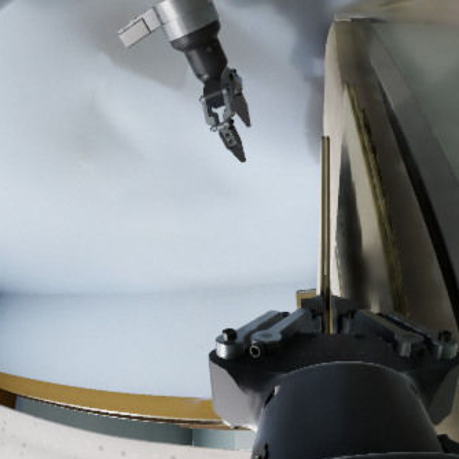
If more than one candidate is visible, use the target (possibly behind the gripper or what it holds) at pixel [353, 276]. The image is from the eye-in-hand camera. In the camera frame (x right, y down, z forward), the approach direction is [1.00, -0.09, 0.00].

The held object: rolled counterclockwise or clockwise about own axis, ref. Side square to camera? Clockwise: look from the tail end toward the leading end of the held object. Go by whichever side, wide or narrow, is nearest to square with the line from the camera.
counterclockwise
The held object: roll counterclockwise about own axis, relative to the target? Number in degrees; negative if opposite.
-3
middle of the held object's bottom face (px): (325, 277)
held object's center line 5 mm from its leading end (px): (320, 277)
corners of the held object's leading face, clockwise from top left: (330, 135), (330, 366), (320, 369), (323, 235)
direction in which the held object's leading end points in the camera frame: [1.00, 0.02, -0.03]
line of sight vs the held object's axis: 88 degrees
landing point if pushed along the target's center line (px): (350, 274)
